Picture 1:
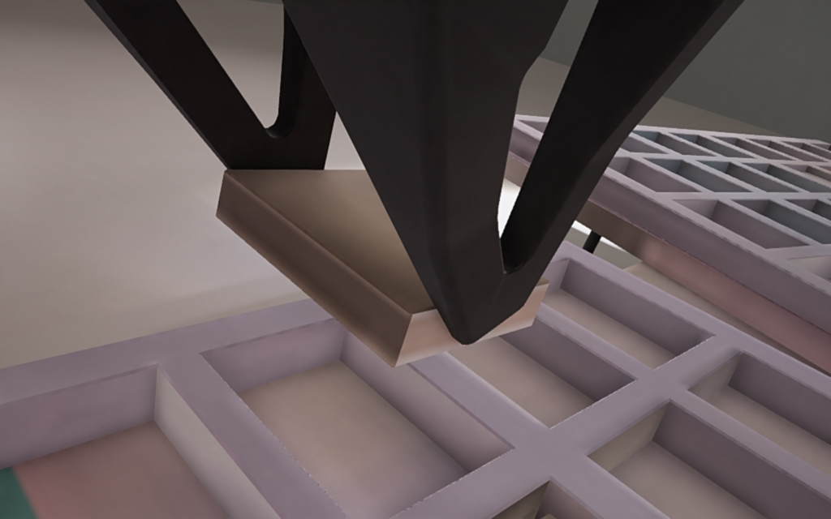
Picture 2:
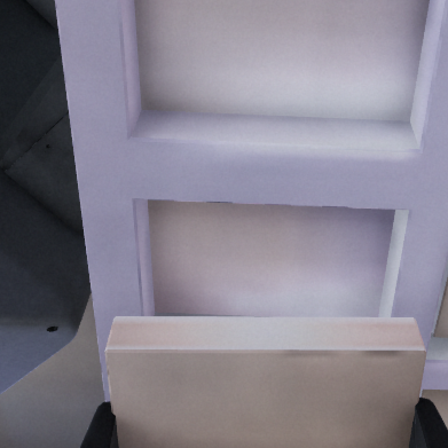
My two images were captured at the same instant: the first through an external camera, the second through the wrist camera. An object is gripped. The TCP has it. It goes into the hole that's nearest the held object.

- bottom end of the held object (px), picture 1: (371, 271)
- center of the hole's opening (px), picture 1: (353, 400)
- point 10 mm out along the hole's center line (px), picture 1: (362, 361)
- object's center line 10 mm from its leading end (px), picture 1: (385, 224)
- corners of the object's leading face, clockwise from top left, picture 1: (214, 216), (358, 208), (532, 327), (392, 369)
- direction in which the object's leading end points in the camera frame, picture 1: [-0.29, 0.88, 0.38]
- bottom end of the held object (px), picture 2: (263, 397)
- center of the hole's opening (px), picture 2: (268, 285)
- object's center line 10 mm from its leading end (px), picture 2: (264, 436)
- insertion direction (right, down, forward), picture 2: [0.02, -0.58, 0.82]
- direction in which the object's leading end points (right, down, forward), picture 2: [-0.02, -0.51, 0.86]
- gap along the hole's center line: 31.5 mm
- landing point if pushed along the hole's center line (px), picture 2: (266, 293)
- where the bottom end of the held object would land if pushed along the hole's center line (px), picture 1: (344, 403)

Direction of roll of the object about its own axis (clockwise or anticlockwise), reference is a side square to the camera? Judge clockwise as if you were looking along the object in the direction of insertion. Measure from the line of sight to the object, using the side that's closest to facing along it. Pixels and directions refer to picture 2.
clockwise

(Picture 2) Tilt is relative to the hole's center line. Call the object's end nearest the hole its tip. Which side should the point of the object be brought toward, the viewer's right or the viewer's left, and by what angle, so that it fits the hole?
The viewer's right, 2°

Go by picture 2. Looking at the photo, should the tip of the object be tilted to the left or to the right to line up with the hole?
To the right.

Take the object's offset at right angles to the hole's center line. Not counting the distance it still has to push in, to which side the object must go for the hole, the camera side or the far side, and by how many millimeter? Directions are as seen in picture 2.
To the camera side, 2.4 mm.

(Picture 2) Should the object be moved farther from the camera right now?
No

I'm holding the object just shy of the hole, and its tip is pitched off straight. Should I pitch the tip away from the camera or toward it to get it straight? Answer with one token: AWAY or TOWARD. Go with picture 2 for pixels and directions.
TOWARD

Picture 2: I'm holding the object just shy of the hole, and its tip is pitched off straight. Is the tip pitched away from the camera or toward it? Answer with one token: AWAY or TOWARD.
AWAY

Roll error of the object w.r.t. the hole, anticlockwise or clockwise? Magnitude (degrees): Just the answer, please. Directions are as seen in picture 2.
anticlockwise, 1°
